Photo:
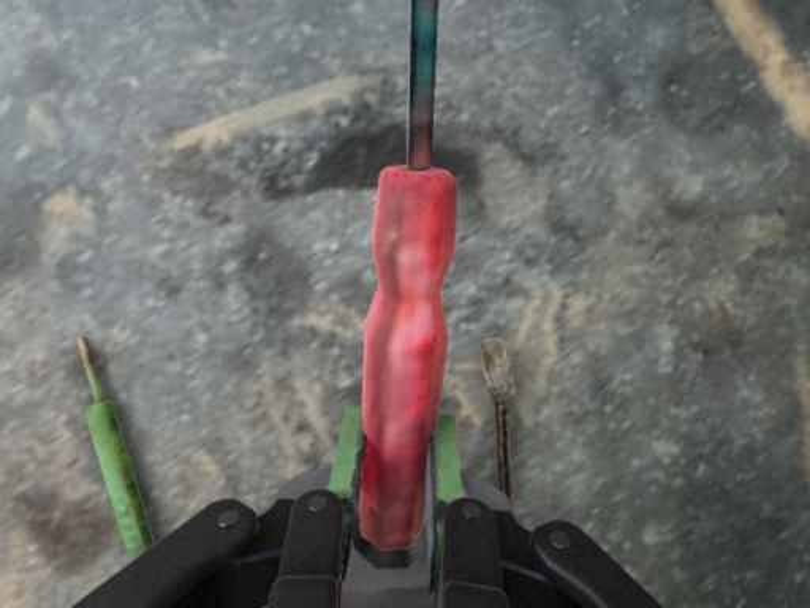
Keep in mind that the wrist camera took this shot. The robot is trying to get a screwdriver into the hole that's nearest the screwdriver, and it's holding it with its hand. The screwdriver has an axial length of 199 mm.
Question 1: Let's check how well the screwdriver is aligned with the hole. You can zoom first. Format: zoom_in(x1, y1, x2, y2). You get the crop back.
zoom_in(230, 248, 590, 608)
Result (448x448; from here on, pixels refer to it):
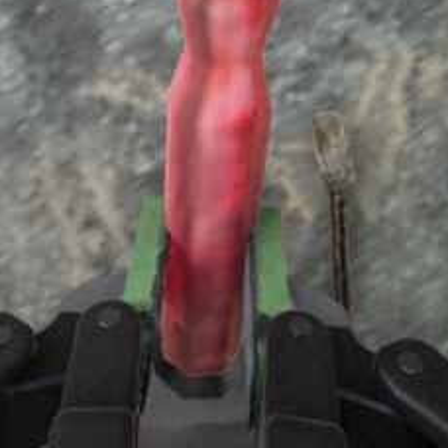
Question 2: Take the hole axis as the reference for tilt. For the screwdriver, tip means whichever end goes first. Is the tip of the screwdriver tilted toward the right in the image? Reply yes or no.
yes
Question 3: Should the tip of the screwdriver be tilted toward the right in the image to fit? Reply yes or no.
no
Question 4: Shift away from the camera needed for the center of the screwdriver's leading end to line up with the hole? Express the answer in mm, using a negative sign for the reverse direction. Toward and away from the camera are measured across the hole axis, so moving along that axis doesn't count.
10.3
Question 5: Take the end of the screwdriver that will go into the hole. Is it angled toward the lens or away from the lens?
Toward the lens
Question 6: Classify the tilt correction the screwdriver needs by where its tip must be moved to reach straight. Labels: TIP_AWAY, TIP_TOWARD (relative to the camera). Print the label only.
TIP_AWAY
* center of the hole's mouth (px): (197, 354)
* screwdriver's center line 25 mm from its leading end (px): (204, 280)
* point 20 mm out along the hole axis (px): (208, 314)
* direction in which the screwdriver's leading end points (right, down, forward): [-0.06, 0.90, 0.44]
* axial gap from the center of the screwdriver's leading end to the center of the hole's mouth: 20.2 mm
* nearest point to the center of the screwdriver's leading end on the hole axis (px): (208, 314)
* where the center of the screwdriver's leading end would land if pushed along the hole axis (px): (189, 384)
